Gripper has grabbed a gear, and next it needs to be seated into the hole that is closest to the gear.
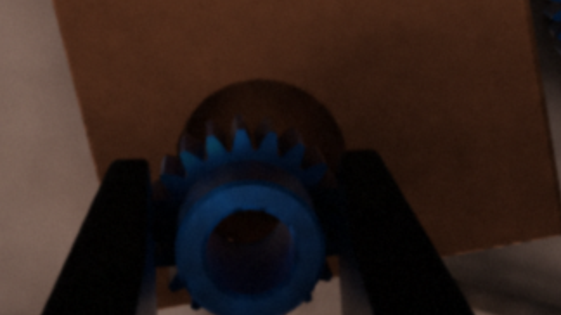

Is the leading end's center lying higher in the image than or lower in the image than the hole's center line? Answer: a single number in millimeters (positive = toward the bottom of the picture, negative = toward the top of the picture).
-2.7
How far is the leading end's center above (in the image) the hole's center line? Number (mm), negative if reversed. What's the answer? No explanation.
2.7
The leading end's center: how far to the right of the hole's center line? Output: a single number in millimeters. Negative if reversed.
-0.3
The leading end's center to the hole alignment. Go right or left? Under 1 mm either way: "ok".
ok
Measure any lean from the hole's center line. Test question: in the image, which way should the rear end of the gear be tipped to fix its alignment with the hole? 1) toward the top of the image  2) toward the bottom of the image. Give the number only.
2
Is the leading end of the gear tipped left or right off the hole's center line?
Left
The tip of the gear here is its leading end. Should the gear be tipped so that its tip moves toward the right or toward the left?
Its tip should move toward the right.
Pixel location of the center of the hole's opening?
[261, 163]
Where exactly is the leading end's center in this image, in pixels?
[244, 205]
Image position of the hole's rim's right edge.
[347, 165]
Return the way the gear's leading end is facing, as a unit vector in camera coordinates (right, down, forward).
[-0.02, -0.23, 0.97]
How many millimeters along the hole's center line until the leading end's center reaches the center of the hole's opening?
Unclear from nearly end-on: about 26 to 45 mm. A look from the side would settle it.
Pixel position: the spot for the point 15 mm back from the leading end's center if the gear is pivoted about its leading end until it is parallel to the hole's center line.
[234, 243]
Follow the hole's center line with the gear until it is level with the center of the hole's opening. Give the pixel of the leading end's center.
[259, 145]
